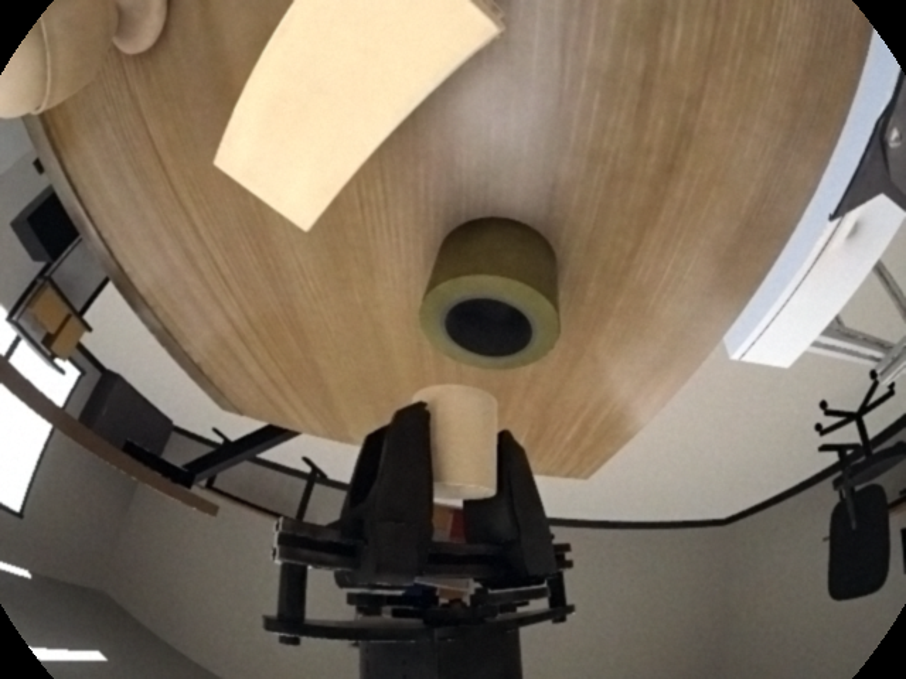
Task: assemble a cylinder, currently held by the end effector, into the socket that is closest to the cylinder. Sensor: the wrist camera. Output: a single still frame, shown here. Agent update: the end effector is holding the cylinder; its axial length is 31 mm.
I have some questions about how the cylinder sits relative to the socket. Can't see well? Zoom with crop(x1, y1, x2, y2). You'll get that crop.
crop(290, 230, 650, 590)
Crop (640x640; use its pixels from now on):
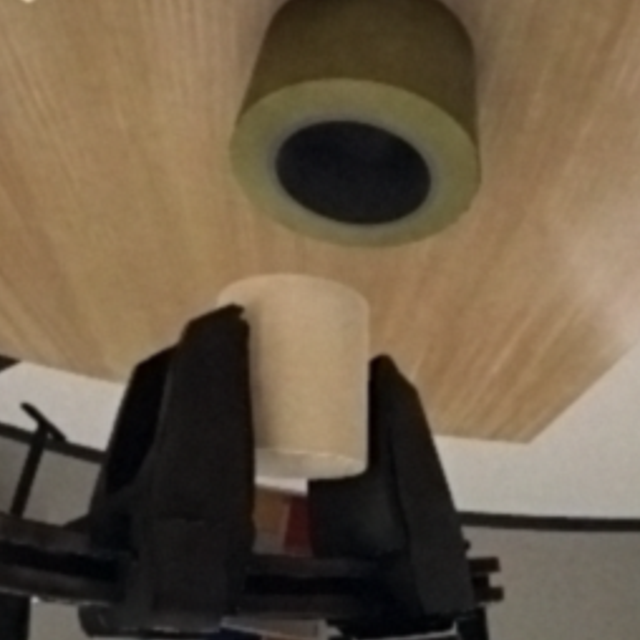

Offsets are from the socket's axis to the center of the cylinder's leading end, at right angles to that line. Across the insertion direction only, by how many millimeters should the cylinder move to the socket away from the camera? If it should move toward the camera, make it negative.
-7.4 mm

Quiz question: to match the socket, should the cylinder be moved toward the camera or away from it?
Toward it

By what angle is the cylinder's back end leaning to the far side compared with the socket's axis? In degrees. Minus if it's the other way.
+4

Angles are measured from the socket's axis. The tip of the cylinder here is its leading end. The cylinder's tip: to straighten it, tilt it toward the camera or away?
Away, by 4°.

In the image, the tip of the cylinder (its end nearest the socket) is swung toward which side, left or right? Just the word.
left

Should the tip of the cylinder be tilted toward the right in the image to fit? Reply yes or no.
yes
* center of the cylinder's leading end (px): (294, 306)
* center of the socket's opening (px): (352, 177)
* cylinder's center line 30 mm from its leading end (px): (285, 462)
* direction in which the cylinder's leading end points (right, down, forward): [0.05, -0.83, 0.55]
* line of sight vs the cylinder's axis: 66°
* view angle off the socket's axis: 50°
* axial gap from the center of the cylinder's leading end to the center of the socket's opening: 27.5 mm
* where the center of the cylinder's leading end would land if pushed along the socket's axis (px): (315, 193)
